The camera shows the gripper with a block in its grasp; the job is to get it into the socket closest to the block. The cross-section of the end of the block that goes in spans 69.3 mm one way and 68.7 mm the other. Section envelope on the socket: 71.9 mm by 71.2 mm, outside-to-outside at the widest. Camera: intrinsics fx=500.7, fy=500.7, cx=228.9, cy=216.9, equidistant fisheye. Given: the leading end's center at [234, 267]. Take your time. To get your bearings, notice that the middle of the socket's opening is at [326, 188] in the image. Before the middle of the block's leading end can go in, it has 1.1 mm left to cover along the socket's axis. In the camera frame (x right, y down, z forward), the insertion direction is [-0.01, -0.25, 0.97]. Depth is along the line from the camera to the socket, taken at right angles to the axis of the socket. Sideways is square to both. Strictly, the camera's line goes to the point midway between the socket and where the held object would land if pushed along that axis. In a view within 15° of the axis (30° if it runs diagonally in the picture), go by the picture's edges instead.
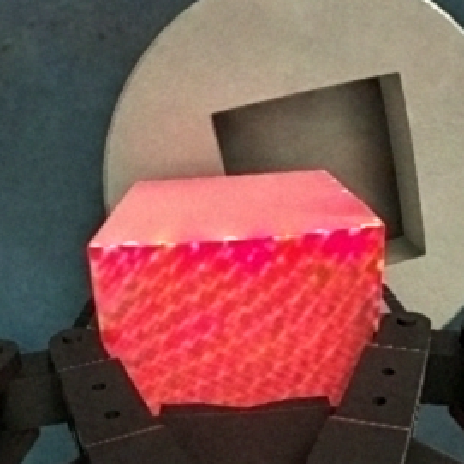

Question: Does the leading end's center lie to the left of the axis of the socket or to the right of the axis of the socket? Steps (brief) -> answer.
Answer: Leading end at [234, 267], socket at [326, 188]
Gap along the axis ≈ 1.1 mm
Pushed straight in, it lands at [234, 266]
Its miss has a component of 114.8 px to the left
Scale that way ≈ 2.74 px/mm
Offset = 114.8 / 2.74 = 41.9 mm
So: left
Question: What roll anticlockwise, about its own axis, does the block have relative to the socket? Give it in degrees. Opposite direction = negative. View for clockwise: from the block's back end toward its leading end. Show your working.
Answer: Across its leading end, its midline runs from [143, 272] to [326, 261]
Matched to the socket, that would run from [146, 287] to [324, 246]
So it's rolled about 10° clockwise
So: -10
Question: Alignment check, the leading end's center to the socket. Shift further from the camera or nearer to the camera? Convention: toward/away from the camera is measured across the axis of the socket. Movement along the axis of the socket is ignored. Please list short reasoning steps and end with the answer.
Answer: Leading end at [234, 267], socket at [326, 188]
Gap along the axis ≈ 1.1 mm
Pushed straight in, it lands at [234, 266]
Its miss has a component of 37.4 px further from the camera
Scale that way ≈ 2.63 px/mm
Offset = 37.4 / 2.63 = 14.2 mm
So: nearer
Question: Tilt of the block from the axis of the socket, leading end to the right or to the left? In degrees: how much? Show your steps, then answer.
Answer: Leading end at [234, 267]
50 mm back along its center line: [238, 331]
If it were straight, that would be at [239, 329]
The difference has a component of 1.6 px to the left
At about 3.58 px/mm, that's 1.6 / 3.58 = 0.4 mm
Its back end leans asin(0.4 / 50) = 0° that way
So: 0°
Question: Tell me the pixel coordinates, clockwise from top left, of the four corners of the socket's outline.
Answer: [206, 113], [399, 71], [428, 255], [253, 300]
